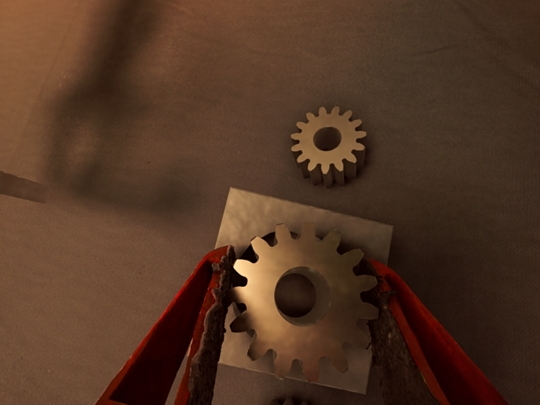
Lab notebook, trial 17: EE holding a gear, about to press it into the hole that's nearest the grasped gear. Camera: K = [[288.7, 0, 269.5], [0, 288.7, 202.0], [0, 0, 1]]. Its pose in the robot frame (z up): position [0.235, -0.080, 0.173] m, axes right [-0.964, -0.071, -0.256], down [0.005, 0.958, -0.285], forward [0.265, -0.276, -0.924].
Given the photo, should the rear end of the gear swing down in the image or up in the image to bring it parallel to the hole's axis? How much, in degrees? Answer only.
10 degrees down
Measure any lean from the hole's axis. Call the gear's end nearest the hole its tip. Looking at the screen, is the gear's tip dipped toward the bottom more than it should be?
Yes
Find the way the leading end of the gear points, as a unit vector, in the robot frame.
[0.26, 0.02, -0.97]
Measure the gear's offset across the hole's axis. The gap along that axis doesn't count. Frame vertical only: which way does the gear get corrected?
Toward the top
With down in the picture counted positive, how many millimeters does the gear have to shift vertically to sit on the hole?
-1.5 mm
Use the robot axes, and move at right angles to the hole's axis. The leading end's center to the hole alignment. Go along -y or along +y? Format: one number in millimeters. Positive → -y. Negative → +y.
1.3
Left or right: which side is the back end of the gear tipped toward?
Left
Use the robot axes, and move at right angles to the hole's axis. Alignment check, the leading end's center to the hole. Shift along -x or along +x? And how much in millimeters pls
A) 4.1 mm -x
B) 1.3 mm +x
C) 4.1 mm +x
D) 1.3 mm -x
B
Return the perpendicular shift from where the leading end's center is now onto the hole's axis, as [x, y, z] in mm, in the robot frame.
[1.3, -1.3, 0.7]
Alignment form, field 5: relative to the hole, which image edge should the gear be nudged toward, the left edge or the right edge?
Left edge
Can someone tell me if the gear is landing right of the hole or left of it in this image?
It's landing right of it.
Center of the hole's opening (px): (289, 288)
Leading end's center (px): (294, 294)
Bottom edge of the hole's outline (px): (290, 351)
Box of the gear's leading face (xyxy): [236, 236, 354, 360]
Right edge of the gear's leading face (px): (354, 294)
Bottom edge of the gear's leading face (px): (296, 361)
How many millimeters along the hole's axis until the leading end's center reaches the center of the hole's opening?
Hard to tell from nearly end-on: about 2 to 15 mm. A look from the side would settle it.
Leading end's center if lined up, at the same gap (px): (291, 290)
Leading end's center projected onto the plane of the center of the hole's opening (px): (293, 292)
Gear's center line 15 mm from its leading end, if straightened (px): (302, 303)
